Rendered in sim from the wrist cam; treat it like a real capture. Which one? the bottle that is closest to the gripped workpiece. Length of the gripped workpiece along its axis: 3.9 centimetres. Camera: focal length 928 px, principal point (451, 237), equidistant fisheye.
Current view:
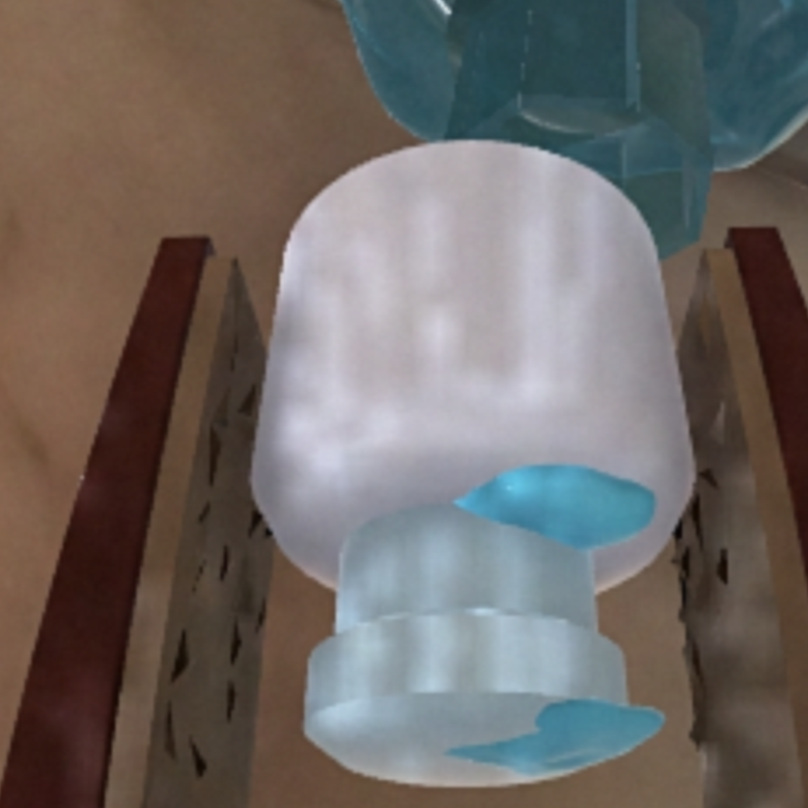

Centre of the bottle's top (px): (576, 197)
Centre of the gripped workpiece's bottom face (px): (470, 288)
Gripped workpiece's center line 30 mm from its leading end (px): (474, 635)
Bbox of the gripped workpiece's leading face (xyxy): [283, 140, 656, 398]
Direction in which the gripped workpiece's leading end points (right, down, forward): [0.00, -0.70, 0.72]
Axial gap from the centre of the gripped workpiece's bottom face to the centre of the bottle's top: 12.0 mm
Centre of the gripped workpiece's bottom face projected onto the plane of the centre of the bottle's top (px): (486, 184)
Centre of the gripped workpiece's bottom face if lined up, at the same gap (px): (569, 302)
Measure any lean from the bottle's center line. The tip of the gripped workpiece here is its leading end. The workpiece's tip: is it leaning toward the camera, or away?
away
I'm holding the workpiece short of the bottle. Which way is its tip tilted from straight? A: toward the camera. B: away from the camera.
B
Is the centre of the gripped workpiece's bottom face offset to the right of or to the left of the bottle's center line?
Left
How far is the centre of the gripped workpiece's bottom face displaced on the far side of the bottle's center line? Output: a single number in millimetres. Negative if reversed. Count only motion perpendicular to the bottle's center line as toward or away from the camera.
-0.4
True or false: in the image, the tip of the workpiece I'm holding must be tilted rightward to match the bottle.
True
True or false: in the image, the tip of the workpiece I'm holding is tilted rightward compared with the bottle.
False
